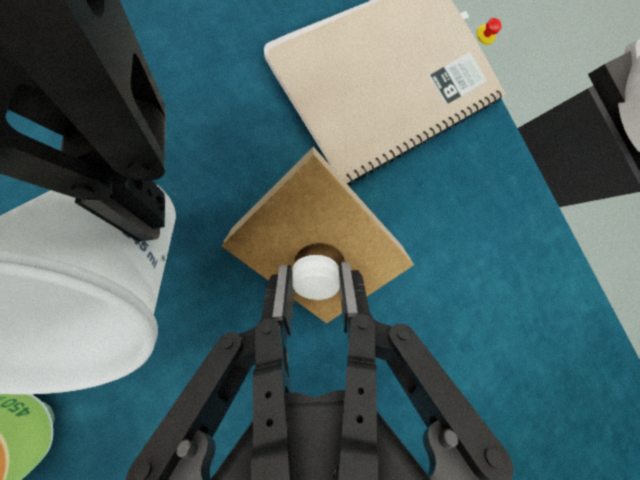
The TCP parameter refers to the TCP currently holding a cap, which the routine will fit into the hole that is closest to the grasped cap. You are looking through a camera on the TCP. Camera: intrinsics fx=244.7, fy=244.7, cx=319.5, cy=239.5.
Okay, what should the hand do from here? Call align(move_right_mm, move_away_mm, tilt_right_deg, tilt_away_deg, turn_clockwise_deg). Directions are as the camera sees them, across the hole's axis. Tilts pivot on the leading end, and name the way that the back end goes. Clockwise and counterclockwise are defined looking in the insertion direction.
align(2.6, 0.8, 1, -15, 0)
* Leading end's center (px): [315, 269]
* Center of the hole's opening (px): [319, 265]
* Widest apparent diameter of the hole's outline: 52 px
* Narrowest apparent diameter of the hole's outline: 42 px
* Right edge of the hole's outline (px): [345, 264]
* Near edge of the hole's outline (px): [318, 243]
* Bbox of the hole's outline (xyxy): [293, 243, 344, 285]
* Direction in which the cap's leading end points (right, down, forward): [-0.02, -0.71, 0.71]
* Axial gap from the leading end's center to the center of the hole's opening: 5.4 mm
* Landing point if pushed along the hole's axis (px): [315, 264]
